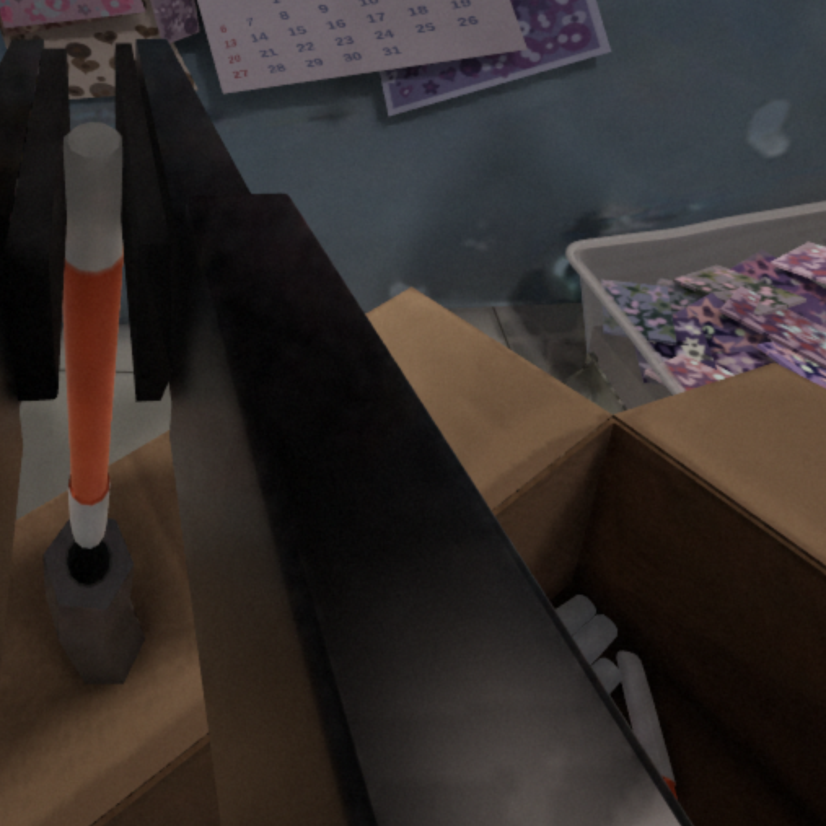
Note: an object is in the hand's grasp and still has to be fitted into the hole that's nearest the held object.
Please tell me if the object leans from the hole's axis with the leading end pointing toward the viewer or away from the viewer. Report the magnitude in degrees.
9° away
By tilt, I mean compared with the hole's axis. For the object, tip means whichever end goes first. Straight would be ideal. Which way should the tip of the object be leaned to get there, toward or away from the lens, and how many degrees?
Toward the lens, 9°
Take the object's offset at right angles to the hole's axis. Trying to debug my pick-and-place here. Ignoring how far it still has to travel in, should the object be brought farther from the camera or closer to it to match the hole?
Farther
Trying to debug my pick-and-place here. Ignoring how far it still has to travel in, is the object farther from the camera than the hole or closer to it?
Closer
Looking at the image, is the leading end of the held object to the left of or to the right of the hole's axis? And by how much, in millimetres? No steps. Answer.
0.3 mm left
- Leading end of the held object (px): (88, 531)
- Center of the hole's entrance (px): (88, 559)
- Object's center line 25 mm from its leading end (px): (89, 502)
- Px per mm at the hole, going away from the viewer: 3.8
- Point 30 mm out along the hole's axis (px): (90, 511)
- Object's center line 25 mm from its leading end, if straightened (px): (90, 485)
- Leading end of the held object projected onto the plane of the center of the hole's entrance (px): (87, 569)
